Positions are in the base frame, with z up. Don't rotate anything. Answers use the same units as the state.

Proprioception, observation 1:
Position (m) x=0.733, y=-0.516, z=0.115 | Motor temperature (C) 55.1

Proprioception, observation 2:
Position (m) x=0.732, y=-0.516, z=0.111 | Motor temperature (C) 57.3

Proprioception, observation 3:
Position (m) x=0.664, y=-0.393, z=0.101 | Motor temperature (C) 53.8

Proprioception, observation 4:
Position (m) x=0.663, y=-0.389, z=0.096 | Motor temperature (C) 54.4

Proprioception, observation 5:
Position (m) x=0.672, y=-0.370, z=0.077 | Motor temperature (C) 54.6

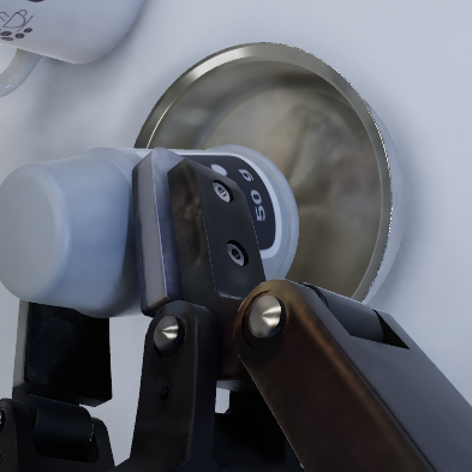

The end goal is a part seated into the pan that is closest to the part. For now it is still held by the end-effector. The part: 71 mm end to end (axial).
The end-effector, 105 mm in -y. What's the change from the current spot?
x=0.000, y=-0.105, z=0.000
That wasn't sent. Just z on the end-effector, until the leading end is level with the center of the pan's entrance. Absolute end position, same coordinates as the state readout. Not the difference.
x=0.672, y=-0.370, z=0.069
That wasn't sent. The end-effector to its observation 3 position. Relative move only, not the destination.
x=-0.008, y=-0.023, z=0.024
